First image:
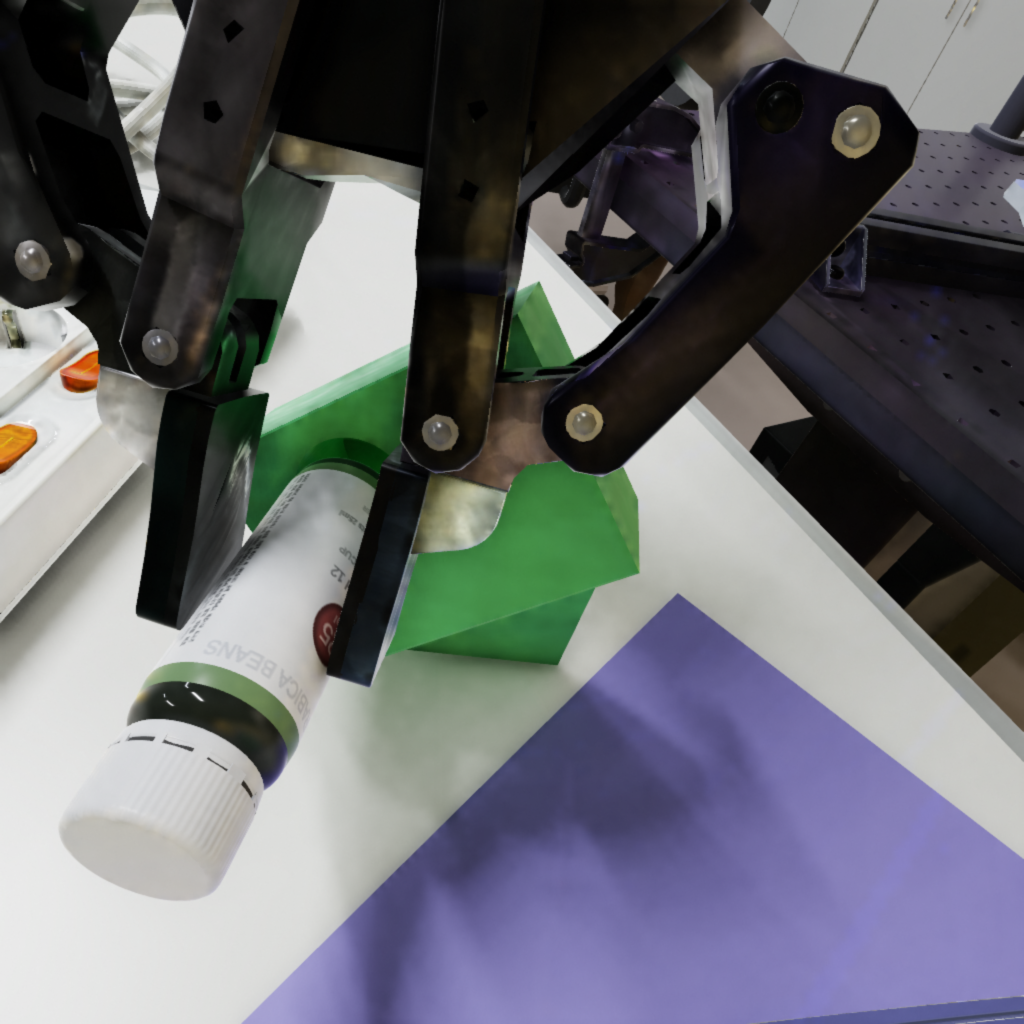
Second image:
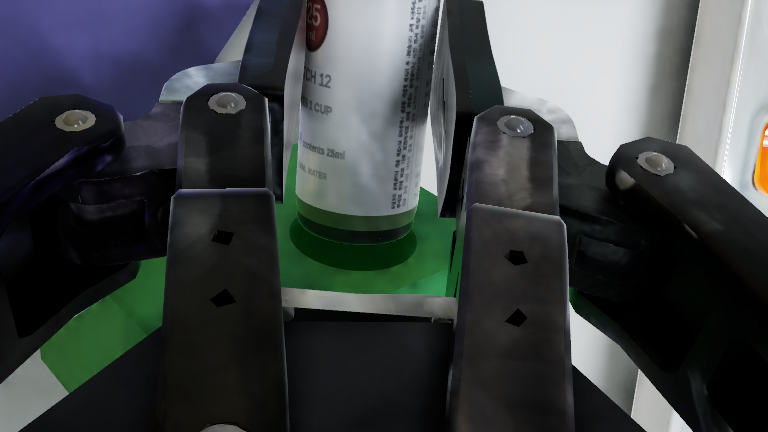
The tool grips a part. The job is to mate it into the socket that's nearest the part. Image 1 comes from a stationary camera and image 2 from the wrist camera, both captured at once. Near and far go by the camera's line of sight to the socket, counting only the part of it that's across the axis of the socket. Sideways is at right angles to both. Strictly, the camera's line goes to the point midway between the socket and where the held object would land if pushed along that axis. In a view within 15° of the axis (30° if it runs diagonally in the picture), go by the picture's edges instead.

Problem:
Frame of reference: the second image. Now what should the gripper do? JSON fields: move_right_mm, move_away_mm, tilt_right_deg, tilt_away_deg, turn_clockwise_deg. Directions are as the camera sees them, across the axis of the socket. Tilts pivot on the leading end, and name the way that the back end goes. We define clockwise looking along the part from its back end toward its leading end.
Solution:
{"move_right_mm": 0.0, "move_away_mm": -0.6, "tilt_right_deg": 2, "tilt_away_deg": -9, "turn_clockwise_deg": 0}
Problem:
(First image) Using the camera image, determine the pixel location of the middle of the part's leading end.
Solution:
(350, 499)
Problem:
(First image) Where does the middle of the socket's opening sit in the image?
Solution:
(353, 494)
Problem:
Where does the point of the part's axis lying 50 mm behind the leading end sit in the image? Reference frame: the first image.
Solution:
(242, 682)
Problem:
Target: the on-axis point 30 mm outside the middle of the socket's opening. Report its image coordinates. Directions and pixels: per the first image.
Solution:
(296, 566)
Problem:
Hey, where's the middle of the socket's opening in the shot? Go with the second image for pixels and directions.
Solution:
(353, 235)
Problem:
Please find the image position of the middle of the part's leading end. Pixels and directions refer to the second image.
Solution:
(354, 227)
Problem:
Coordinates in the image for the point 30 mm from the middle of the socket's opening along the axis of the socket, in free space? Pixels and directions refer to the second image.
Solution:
(370, 94)
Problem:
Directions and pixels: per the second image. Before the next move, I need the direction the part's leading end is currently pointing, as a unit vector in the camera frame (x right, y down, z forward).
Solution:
[-0.09, 0.93, 0.35]
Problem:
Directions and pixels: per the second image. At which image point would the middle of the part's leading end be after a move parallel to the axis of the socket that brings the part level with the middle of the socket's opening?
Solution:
(353, 233)
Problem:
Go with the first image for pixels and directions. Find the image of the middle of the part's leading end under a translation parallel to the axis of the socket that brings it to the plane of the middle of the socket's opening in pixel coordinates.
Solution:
(352, 496)
